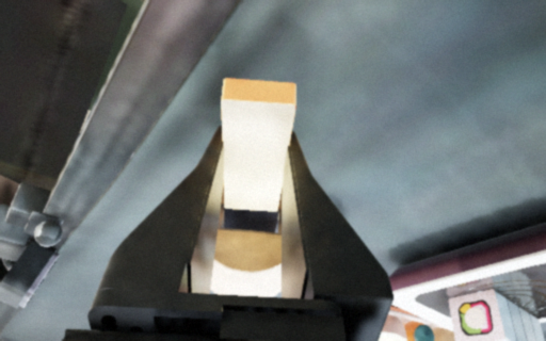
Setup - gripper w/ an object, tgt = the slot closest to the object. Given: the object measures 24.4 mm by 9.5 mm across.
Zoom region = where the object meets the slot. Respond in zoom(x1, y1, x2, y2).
zoom(130, 70, 330, 270)
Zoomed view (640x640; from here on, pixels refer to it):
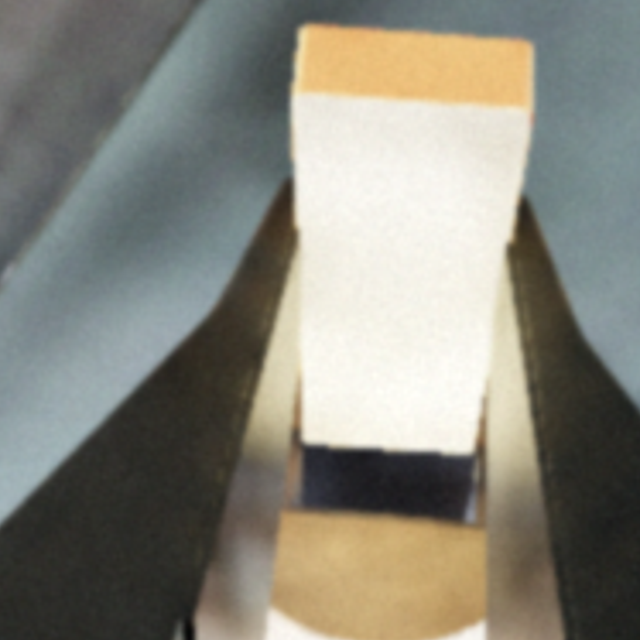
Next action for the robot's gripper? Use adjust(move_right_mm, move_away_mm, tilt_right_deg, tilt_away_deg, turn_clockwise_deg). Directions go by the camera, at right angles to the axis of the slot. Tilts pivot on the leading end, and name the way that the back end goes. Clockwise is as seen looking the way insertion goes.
adjust(0.4, -4.3, 1, 2, 2)
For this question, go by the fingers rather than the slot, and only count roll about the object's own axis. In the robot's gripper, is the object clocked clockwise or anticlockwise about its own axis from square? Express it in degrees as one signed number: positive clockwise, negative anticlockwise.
0
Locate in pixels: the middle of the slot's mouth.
(387, 478)
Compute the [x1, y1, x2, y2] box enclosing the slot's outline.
[291, 434, 479, 522]
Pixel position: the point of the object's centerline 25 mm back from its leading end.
(396, 328)
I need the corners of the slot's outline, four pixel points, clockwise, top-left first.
(301, 434), (479, 451), (475, 522), (291, 505)
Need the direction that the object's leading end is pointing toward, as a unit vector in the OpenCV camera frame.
[-0.07, 0.54, 0.84]
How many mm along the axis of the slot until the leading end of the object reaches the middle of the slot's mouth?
9.4 mm
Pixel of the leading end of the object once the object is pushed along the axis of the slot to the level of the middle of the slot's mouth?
(386, 452)
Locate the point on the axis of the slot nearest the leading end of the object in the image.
(390, 446)
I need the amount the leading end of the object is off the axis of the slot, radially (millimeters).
4.3
